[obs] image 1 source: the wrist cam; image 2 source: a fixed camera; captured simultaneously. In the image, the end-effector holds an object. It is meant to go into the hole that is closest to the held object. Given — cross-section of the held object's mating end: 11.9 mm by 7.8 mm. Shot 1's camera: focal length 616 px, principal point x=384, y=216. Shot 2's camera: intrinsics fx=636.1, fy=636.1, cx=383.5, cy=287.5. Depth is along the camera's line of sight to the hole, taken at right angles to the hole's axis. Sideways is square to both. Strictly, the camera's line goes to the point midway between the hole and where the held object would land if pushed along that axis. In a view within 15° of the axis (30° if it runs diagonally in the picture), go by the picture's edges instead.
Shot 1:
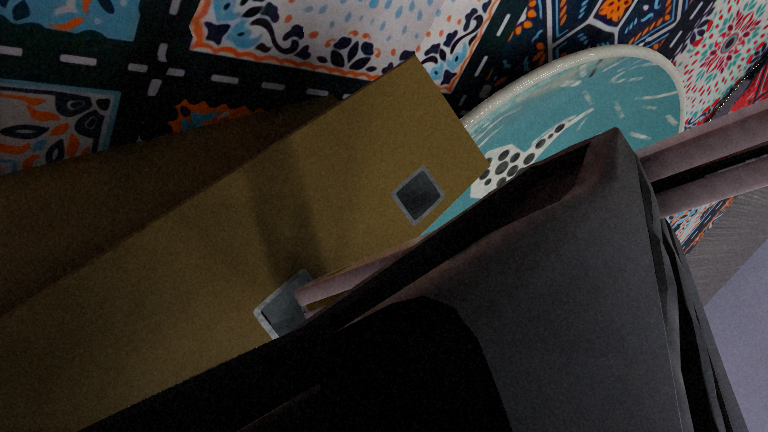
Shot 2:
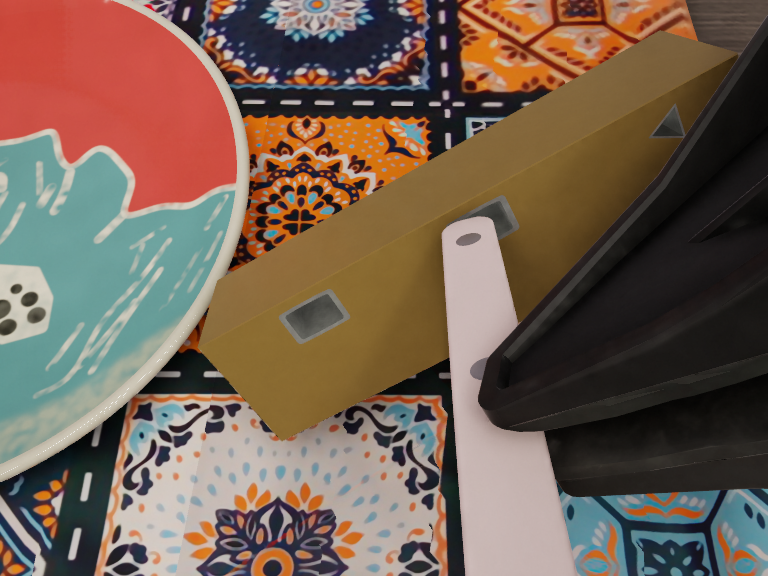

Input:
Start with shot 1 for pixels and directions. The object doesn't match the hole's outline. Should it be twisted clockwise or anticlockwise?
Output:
anticlockwise
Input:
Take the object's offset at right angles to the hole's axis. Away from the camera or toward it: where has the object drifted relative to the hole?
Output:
Away from it
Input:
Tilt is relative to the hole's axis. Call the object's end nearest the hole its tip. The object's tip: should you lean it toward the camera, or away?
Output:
away
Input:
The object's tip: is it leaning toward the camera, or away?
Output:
toward
